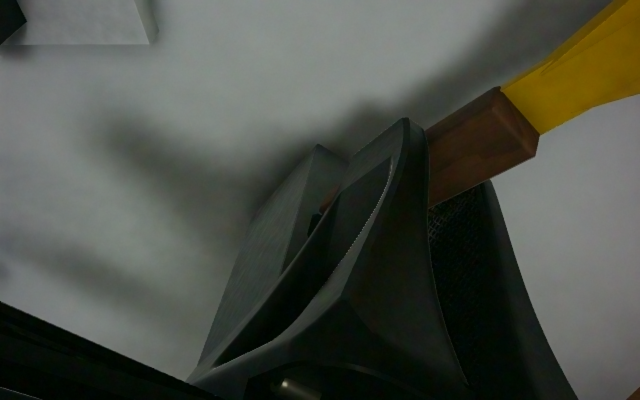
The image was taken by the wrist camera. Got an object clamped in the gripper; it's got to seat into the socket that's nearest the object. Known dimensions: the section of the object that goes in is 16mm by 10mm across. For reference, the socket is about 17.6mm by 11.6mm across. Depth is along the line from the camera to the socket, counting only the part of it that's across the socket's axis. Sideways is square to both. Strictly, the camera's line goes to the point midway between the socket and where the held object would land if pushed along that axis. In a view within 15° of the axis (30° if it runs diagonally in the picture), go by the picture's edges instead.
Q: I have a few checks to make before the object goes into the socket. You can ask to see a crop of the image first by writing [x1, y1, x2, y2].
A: [230, 20, 470, 260]
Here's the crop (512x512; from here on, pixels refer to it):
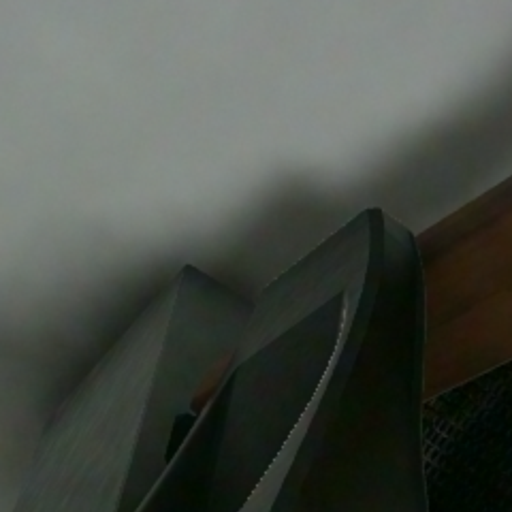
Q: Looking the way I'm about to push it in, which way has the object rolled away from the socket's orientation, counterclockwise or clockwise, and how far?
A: Clockwise, 10°.
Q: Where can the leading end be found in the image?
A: [235, 424]
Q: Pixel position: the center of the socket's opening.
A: [222, 466]
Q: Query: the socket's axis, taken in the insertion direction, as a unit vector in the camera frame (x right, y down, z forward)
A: [-0.53, 0.52, 0.67]
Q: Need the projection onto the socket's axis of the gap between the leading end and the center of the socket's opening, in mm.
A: 7
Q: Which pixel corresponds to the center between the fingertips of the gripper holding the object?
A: [400, 318]
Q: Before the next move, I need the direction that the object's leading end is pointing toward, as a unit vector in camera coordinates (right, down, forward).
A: [-0.59, 0.37, 0.71]
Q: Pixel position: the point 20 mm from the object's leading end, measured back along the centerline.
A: [334, 369]
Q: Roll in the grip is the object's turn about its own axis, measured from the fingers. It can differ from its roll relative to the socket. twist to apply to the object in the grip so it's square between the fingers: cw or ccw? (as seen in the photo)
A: ccw
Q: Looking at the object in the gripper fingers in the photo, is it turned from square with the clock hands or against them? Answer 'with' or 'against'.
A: with
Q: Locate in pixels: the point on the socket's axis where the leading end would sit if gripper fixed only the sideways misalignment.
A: [248, 443]
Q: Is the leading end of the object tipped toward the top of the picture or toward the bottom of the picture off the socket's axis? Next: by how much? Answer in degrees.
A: 9 degrees up
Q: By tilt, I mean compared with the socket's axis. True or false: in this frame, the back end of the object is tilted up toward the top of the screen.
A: False
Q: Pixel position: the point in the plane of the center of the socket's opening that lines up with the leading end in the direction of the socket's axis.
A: [209, 447]
